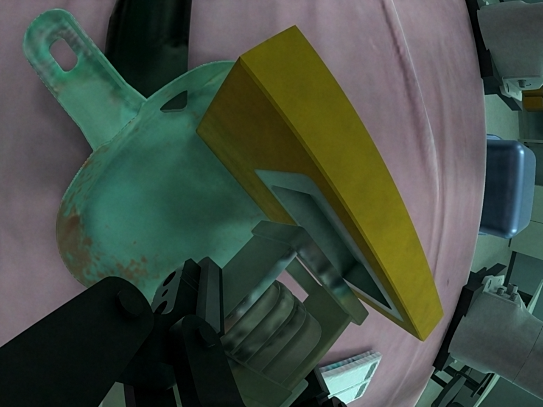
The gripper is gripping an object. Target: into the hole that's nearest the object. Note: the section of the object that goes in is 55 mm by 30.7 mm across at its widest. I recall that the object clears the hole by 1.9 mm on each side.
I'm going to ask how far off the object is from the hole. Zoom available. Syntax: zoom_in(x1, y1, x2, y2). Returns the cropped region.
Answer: zoom_in(200, 120, 460, 380)
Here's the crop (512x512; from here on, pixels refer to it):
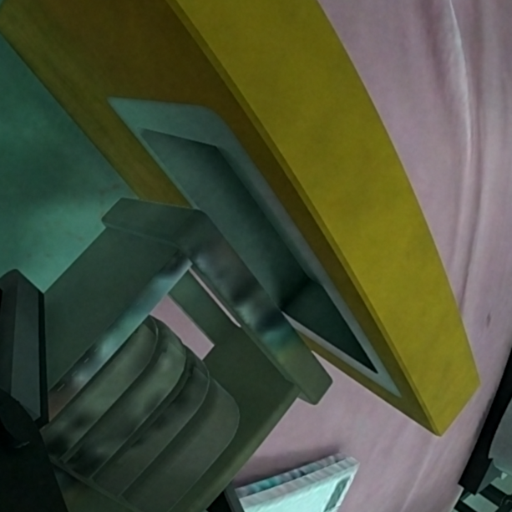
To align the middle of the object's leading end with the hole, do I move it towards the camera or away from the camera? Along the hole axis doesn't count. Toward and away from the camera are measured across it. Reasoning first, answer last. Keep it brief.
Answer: Leading end at (232, 294), hole at (263, 256)
Gap along the axis ≈ 7.1 mm
Pushed straight in, it lands at (256, 269)
Its miss has a component of 14.6 px away from the camera
Scale that way ≈ 1.0 px/mm
Offset = 14.6 / 1.0 = 14.6 mm
Final answer: Towards
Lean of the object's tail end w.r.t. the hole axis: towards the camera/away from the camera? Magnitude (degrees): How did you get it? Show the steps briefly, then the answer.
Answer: If it were straight, the object would be seen about 83° from end-on
It's seen about 75° from end-on
Its tail end leans 83 - 75 = 8° towards the camera, so its leading end points away from the camera
Final answer: Towards, 8 degrees
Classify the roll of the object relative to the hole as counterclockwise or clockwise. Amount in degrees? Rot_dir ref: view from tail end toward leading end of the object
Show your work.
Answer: Across its leading end, its midline runs from (155, 200) to (288, 362)
Matched to the hole, that would run from (157, 200) to (287, 361)
So it's rolled about 1° counterclockwise
Final answer: Counterclockwise, 1 degree
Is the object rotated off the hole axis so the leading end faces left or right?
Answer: Left
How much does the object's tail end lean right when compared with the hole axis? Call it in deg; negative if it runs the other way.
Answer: 6
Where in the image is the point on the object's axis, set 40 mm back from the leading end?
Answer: (103, 442)
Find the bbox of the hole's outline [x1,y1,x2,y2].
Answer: [132, 125, 381, 376]
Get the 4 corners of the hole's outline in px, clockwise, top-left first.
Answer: (132, 125), (229, 149), (381, 376), (279, 310)
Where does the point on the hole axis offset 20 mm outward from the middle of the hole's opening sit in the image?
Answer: (185, 336)
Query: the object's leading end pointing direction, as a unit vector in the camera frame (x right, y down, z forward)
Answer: [0.65, -0.68, 0.34]
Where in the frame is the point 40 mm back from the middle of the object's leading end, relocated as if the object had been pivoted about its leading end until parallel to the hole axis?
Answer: (93, 425)
